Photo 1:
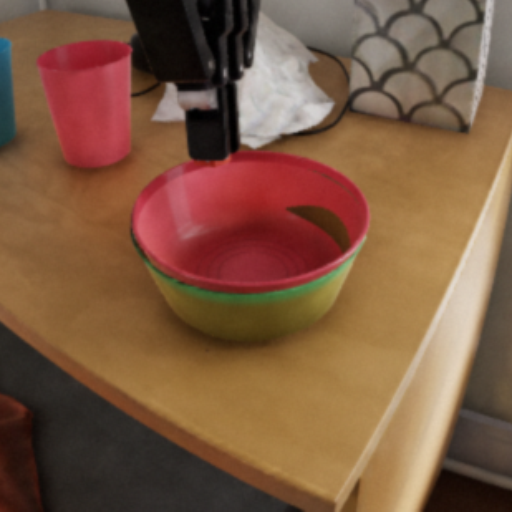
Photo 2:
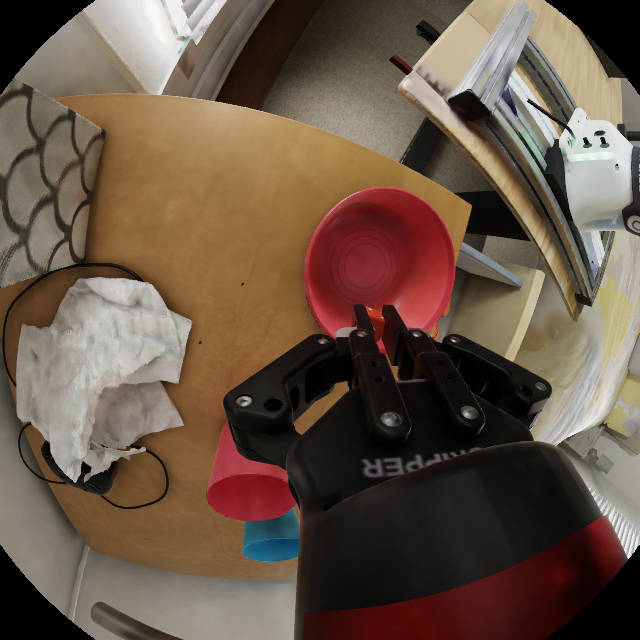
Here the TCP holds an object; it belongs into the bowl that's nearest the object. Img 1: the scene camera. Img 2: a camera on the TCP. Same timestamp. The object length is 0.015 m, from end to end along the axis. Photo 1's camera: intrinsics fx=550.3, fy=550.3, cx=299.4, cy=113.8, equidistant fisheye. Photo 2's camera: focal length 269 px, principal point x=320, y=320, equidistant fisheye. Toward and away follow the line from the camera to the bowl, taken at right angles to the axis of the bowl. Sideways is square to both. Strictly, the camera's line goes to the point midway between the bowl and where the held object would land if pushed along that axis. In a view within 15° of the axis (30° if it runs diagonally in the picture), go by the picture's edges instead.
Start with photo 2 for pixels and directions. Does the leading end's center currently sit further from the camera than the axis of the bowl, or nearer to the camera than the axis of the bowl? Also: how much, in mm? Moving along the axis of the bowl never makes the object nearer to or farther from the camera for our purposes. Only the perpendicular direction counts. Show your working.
Photo 2: leading end at x=369, y=318, bowl at x=390, y=275
Photo 1: leading end at x=212, y=163, bowl at x=250, y=206
Let g be the gap along the axis, d the offset away from photo 2's camera, and s the offset downward in photo 2
s ≈ 32.5 mm
In photo 2 it looks -3.2 mm out along the axis: 0.5 g + 0.85 d - 0.15 s = -3.2
In photo 1 it looks 23.9 mm out along the axis: 0.83 g - 0.39 d + 0.4 s = 23.9
Solving: g = 11.0 mm, d = -4.5 mm
Answer: 4.5 mm nearer
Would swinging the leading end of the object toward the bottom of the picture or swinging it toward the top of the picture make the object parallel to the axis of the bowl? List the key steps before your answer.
Leading end at x=369, y=318
10 mm back along its center line: x=371, y=325
If it were straight, that would be at x=375, y=323
The difference has a component of 3.4 px toward the bottom of the picture
At about 1.6 px/mm, that's 3.4 / 1.6 = 2.1 mm
Its back end leans asin(2.1 / 10) = 12° that way, so its leading end points toward the top of the picture
Answer: Down
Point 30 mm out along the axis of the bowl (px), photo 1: x=248, y=155
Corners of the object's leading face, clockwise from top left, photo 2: x=363, y=304, x=384, y=312, x=374, y=331, x=354, y=324
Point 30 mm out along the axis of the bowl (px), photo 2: x=413, y=284
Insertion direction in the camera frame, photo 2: [-0.23, -0.32, 0.92]
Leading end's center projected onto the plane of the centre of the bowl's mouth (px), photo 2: x=363, y=313
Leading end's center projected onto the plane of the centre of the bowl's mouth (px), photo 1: x=213, y=181
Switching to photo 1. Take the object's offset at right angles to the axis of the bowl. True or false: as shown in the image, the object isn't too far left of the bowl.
False
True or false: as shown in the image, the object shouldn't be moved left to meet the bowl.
True
